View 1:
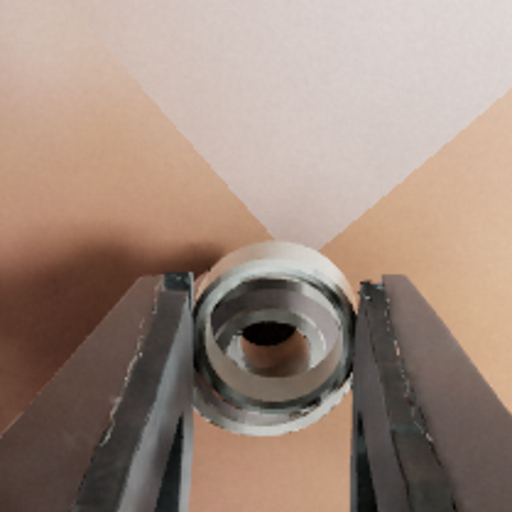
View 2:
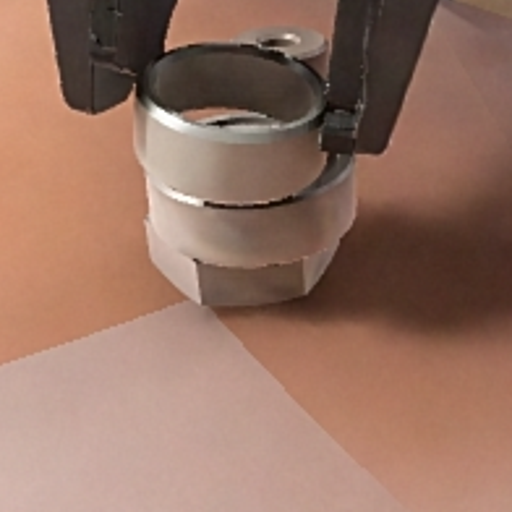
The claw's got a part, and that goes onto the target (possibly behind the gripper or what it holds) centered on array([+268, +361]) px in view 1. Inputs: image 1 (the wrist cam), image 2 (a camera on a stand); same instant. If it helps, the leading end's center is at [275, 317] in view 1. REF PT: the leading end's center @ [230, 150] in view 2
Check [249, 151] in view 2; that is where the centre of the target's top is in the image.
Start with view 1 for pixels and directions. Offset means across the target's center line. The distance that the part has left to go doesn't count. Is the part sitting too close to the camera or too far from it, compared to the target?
Too close
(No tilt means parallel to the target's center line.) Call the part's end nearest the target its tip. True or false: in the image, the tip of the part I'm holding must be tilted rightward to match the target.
False
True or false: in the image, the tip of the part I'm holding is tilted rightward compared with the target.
True
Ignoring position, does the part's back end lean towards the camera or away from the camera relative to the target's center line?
Towards
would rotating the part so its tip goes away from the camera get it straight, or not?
no
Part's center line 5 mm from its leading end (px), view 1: [274, 335]
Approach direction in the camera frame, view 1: [-0.14, -0.27, 0.95]
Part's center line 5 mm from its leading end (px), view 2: [234, 103]
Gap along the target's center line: 4 mm
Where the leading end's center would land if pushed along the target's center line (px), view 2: [233, 187]
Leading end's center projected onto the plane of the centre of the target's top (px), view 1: [270, 301]
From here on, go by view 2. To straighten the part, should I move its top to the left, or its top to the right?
Top to the left
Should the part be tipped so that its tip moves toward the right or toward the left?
Its tip should move toward the right.
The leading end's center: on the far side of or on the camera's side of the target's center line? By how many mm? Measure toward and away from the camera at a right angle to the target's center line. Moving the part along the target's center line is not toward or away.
7 mm to the camera's side
